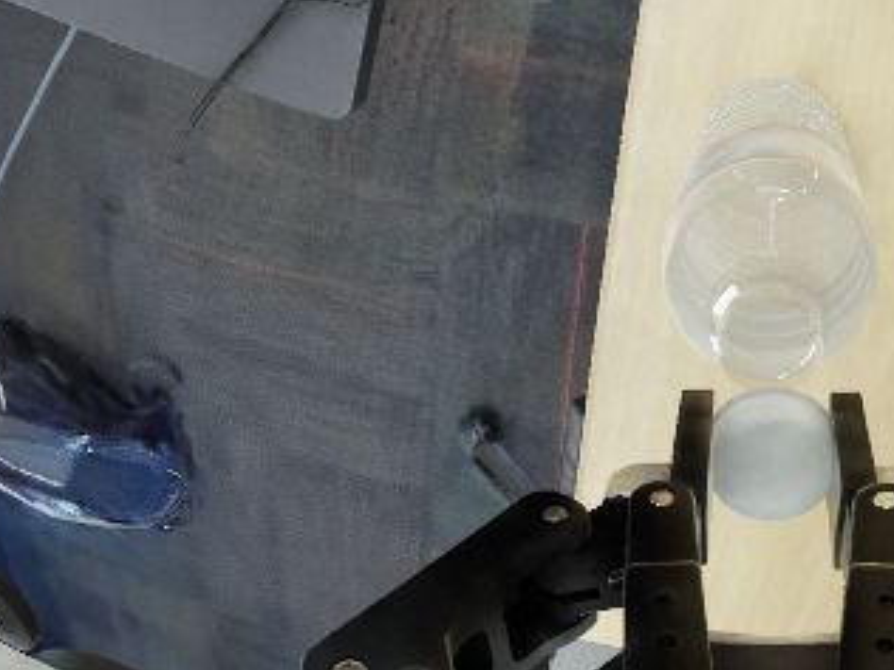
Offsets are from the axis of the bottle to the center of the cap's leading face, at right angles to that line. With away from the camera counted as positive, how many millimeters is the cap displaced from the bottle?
10.9 mm
